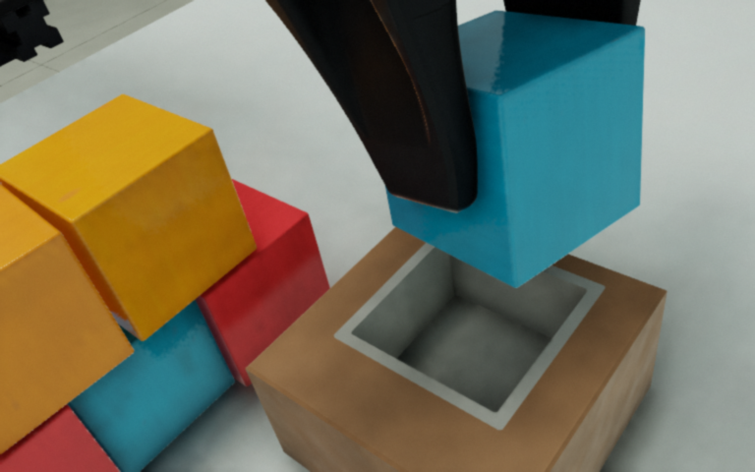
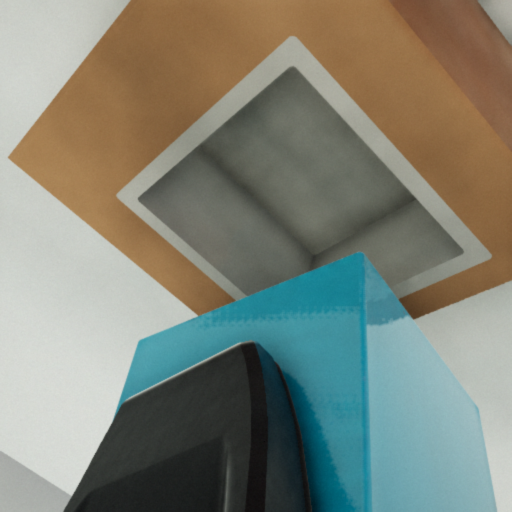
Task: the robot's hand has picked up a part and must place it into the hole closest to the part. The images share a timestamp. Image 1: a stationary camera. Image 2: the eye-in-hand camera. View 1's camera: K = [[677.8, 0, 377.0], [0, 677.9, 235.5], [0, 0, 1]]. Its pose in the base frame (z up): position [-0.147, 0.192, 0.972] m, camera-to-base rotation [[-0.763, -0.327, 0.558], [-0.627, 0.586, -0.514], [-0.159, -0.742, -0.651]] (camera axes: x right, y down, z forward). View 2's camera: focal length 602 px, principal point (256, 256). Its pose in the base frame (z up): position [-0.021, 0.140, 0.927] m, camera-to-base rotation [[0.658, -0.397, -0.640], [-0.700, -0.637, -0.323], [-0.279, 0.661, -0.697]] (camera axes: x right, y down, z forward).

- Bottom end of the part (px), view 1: (511, 216)
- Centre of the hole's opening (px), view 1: (468, 311)
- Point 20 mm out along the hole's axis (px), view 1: (462, 250)
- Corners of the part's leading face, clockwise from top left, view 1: (391, 226), (508, 162), (641, 206), (516, 290)
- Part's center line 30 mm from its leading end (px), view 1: (501, 90)
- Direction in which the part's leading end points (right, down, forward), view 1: [0.17, 0.84, 0.51]
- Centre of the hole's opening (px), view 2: (290, 224)
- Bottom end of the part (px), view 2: (310, 373)
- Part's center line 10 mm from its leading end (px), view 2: (307, 429)
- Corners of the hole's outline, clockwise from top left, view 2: (136, 199), (292, 63), (466, 252), (289, 333)
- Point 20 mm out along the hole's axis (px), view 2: (258, 309)
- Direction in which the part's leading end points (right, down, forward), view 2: [0.11, -0.68, 0.73]
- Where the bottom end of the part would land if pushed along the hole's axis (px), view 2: (333, 286)
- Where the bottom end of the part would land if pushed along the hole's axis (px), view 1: (514, 277)

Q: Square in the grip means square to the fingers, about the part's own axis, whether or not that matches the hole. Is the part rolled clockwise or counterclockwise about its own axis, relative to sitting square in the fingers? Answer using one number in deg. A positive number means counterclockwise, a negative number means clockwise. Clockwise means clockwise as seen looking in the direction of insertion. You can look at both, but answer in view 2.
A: -2

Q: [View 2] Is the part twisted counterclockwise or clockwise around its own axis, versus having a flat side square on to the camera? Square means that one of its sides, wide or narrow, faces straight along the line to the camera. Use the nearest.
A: Counterclockwise

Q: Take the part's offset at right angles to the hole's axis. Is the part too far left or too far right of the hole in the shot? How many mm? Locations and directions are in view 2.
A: Right, 10.5 mm

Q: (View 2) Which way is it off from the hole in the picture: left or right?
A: Right

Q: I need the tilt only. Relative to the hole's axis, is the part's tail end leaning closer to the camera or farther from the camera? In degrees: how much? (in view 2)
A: Closer, 2°

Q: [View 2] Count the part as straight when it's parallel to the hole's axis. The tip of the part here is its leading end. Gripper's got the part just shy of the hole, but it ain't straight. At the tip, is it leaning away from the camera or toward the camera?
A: Away

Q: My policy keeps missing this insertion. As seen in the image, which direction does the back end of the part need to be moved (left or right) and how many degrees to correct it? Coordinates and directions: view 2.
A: Left, 10 degrees

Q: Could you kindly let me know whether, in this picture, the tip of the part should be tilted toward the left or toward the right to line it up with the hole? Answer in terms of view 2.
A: The tip should be tilted toward the right.

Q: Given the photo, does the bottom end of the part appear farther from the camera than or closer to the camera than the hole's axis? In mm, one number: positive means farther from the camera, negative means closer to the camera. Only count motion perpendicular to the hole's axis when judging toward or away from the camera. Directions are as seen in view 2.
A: +11.2

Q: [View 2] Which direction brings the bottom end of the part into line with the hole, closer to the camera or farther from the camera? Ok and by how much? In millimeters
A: Closer, 11.2 mm

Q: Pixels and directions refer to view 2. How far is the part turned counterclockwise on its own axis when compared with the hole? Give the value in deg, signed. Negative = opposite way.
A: -12
